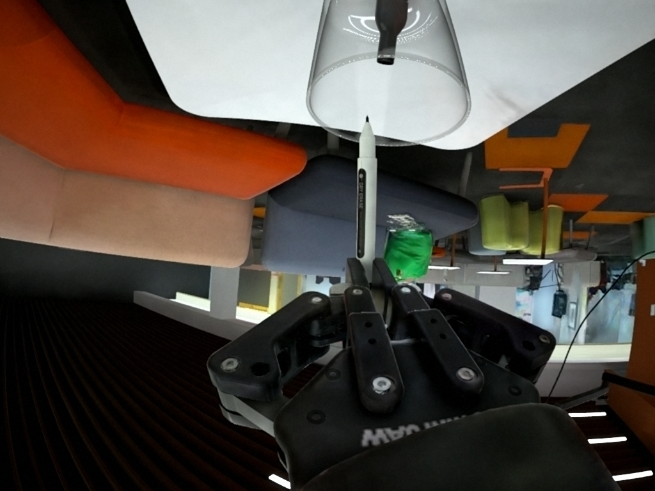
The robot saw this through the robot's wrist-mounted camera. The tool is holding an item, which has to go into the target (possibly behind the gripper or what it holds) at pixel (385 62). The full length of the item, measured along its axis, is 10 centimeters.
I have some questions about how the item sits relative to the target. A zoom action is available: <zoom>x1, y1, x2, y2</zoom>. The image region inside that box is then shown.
<zoom>320, 30, 470, 180</zoom>
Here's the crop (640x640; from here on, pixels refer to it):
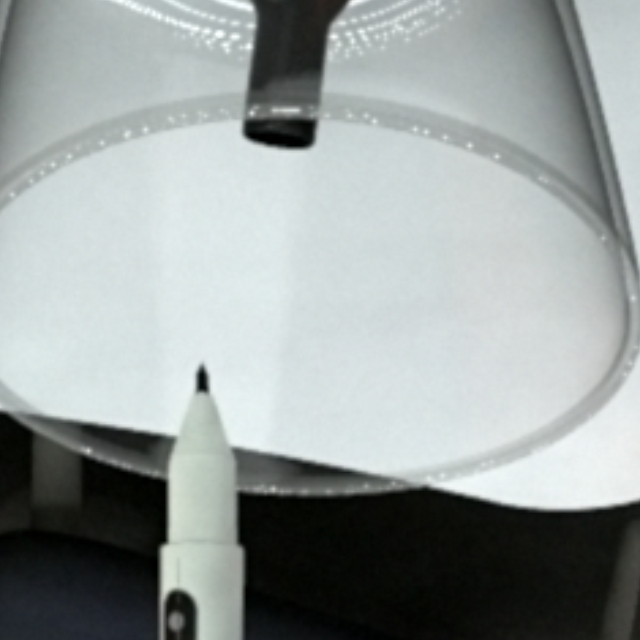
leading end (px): (202, 360)
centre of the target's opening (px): (278, 140)
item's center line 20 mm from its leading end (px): (202, 504)
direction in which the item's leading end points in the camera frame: [0.01, -0.99, -0.15]
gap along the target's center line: 33.8 mm
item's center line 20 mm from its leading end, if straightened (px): (182, 505)
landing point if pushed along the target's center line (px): (232, 122)

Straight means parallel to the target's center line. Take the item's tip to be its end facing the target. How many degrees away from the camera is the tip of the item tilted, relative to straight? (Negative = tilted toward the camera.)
12.6°

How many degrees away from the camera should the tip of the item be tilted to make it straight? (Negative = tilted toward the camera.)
-12.6°

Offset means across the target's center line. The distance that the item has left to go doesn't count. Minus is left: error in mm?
-6.4 mm

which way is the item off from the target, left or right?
left

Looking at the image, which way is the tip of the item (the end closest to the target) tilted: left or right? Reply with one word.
left

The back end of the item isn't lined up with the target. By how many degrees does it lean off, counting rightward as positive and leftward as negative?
+7.7°

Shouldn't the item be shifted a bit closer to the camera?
No

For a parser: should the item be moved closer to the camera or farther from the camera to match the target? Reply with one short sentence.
It should be moved farther from the camera.
